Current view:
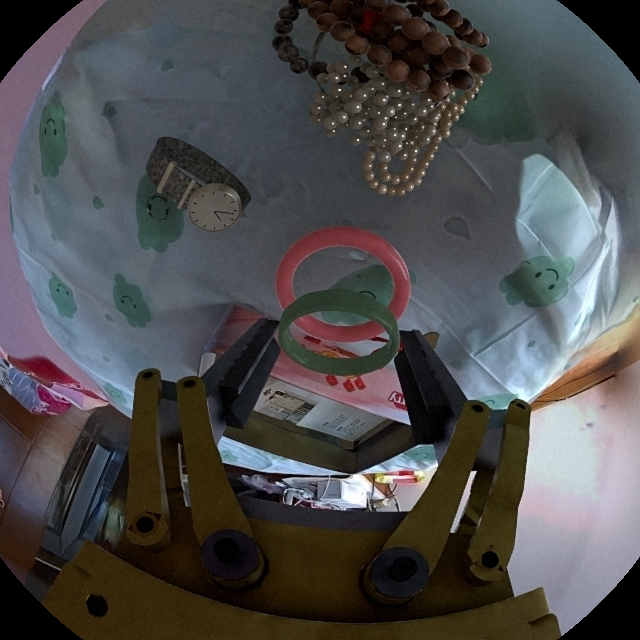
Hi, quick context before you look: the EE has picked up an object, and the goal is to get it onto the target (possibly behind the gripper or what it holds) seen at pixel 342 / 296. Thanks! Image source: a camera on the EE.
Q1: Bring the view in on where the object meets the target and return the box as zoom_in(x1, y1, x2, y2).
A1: zoom_in(230, 160, 500, 430)
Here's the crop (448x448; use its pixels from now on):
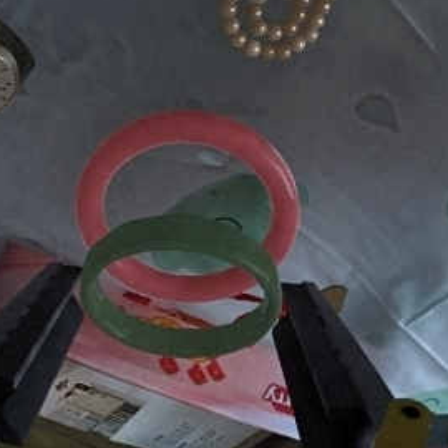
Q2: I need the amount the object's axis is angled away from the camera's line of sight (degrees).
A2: 53°
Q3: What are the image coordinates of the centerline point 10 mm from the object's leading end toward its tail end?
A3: (179, 305)
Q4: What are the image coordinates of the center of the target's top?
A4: (185, 227)
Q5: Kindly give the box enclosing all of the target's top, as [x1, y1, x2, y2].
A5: [77, 124, 297, 304]
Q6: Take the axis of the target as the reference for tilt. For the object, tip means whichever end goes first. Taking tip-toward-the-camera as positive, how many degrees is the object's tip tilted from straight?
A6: 10 degrees
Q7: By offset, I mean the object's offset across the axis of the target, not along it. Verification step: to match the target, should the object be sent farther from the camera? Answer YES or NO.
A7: NO
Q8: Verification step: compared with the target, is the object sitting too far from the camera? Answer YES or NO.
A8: YES
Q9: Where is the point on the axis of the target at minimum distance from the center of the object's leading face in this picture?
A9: (182, 259)
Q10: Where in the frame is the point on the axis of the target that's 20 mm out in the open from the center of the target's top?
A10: (182, 262)
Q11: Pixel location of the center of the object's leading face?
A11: (181, 282)
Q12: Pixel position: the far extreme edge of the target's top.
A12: (178, 305)
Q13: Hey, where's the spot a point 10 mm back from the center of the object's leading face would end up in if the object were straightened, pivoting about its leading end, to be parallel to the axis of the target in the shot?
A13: (179, 302)
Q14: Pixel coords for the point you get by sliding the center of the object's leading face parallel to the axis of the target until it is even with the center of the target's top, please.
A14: (184, 249)
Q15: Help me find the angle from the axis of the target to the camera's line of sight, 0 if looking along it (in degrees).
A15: 36°
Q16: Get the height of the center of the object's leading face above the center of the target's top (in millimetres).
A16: 18.4 mm
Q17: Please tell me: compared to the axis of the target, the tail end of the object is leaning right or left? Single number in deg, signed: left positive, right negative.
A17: +1
